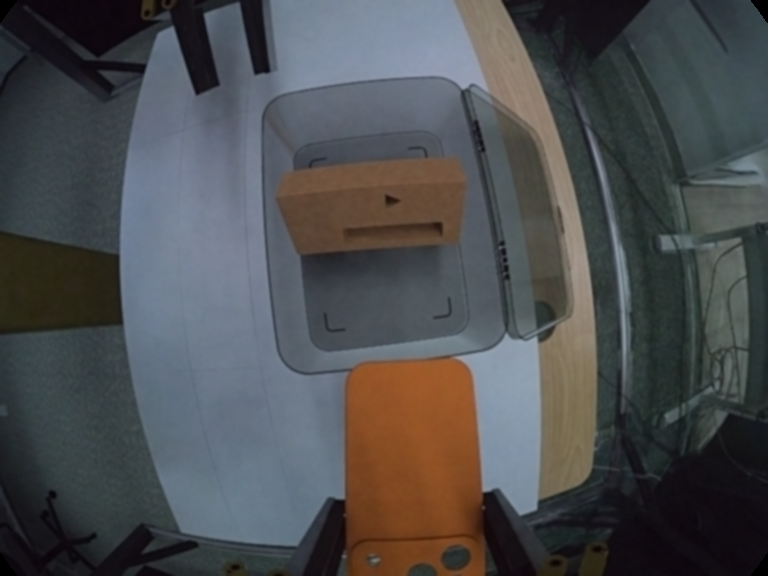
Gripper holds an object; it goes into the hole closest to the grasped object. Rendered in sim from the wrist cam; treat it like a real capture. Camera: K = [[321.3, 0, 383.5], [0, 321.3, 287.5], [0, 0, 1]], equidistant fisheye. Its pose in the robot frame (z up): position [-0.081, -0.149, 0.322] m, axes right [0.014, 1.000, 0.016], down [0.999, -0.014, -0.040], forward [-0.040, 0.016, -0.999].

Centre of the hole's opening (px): [393, 232]
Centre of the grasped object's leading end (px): [408, 361]
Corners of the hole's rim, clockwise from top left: [342, 228], [443, 221], [442, 236], [345, 243]
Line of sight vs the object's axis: 73°
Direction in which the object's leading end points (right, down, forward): [-0.02, -0.87, 0.50]
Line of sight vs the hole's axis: 43°
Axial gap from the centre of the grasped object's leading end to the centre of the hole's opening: 109 mm
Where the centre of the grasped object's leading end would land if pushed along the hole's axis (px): [399, 234]
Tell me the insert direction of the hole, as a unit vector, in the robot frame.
[-0.82, 0.00, -0.57]
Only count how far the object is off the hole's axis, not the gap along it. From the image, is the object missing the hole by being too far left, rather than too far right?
No
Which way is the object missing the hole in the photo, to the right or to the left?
It's missing it to the right.
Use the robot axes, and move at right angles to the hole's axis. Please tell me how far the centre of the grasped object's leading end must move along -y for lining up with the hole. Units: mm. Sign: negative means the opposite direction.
5
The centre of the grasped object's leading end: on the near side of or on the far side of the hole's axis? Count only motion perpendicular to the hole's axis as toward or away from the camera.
Far side
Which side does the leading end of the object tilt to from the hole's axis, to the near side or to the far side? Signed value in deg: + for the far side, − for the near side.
-7
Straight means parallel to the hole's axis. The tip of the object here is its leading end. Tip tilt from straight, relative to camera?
7° toward the camera.
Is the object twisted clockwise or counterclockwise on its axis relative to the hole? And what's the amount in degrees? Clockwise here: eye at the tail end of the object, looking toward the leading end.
Clockwise, 1°
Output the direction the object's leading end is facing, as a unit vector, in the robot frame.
[-0.89, 0.00, -0.46]
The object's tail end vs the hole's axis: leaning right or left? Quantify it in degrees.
Left, 1°
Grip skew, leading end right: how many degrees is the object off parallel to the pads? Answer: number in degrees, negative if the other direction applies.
0
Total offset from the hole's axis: 6 mm
